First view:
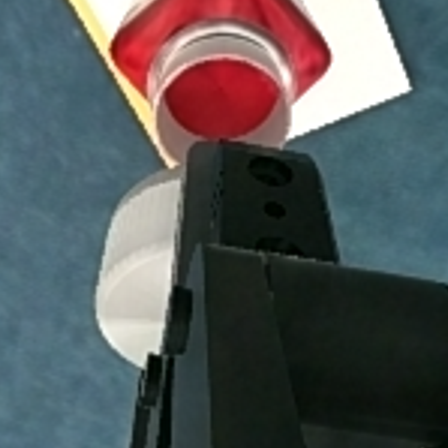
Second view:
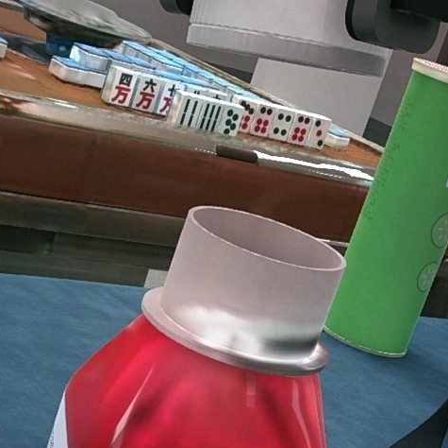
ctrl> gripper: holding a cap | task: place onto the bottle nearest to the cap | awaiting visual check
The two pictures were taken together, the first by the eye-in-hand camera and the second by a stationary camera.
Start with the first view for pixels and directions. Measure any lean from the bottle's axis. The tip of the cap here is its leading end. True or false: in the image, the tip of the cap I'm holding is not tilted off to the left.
True

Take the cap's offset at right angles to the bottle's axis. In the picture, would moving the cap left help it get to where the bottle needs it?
No

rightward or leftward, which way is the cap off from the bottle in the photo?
leftward

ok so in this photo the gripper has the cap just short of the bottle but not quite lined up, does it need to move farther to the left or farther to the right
farther to the right

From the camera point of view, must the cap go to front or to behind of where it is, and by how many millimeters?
To front, 10 mm

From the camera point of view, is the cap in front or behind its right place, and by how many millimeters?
Behind, 10 mm

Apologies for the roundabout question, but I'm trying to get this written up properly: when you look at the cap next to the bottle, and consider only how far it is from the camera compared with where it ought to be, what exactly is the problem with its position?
It's too far from the camera

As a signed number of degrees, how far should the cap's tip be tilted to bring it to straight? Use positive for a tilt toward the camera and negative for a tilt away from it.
-10°
